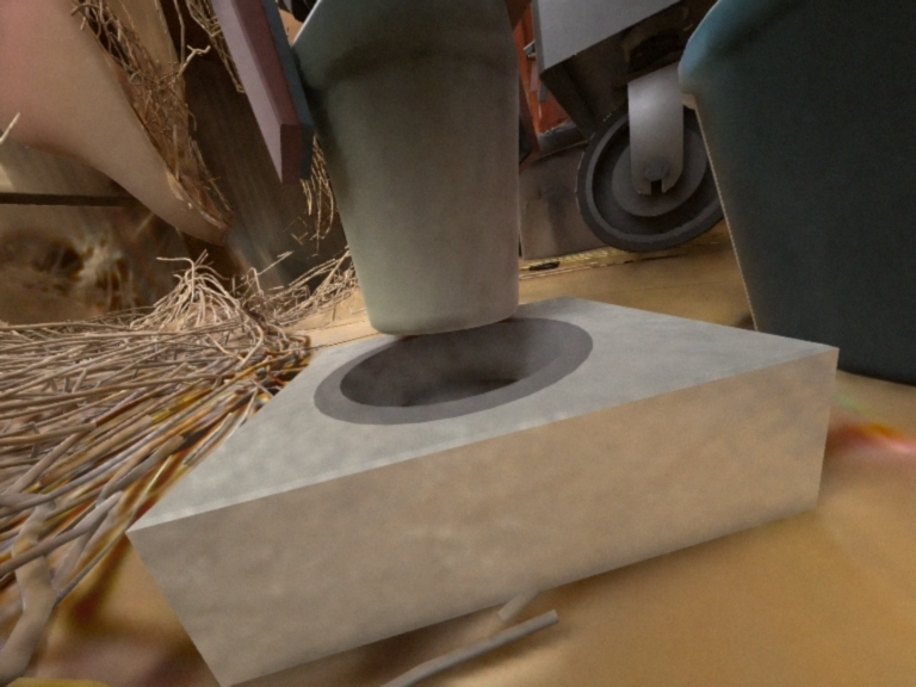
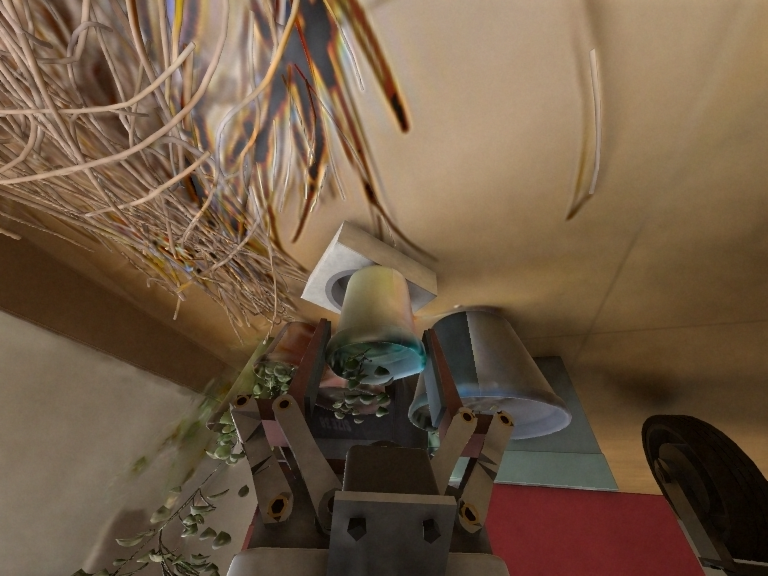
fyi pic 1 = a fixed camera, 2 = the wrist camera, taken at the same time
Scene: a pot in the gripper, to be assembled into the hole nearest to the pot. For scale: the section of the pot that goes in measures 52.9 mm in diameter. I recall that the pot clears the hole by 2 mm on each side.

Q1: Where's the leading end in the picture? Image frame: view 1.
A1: [445, 320]

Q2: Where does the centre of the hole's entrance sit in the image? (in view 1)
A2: [451, 352]

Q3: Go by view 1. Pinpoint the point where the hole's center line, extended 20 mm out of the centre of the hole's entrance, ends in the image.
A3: [434, 276]

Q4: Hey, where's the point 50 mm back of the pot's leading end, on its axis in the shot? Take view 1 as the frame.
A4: [424, 161]

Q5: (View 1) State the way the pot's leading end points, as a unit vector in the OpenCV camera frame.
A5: [0.13, 0.97, 0.22]

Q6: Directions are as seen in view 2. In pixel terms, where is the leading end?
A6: [377, 284]

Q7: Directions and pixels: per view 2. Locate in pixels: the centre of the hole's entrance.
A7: [361, 296]

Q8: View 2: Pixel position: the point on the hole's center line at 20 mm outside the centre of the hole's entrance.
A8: [358, 313]

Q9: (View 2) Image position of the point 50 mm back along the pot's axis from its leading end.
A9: [376, 335]

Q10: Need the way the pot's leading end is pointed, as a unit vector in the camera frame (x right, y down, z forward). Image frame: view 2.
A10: [0.00, -0.74, 0.67]

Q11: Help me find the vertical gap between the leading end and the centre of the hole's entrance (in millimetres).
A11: 3.9 mm

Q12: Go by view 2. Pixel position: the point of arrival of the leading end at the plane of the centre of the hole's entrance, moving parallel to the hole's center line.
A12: [378, 281]

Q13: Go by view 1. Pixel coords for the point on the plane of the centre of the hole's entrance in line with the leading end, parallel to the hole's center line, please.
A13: [448, 330]

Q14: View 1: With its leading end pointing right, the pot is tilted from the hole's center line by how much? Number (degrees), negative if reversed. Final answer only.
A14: -4

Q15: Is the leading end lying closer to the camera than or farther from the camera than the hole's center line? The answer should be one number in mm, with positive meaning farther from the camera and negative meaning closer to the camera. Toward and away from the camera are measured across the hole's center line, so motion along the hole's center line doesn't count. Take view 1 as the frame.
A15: +26.6

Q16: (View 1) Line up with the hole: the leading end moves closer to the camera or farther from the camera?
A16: Closer

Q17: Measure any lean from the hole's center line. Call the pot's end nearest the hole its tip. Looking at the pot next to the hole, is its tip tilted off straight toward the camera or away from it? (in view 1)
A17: Its tip is tilted off toward the camera.

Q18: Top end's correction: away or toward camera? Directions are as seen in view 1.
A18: toward

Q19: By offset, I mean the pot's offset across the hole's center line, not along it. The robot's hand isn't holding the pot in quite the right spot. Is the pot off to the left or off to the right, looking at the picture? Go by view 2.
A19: It's off to the right.

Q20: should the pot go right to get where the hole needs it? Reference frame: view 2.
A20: no
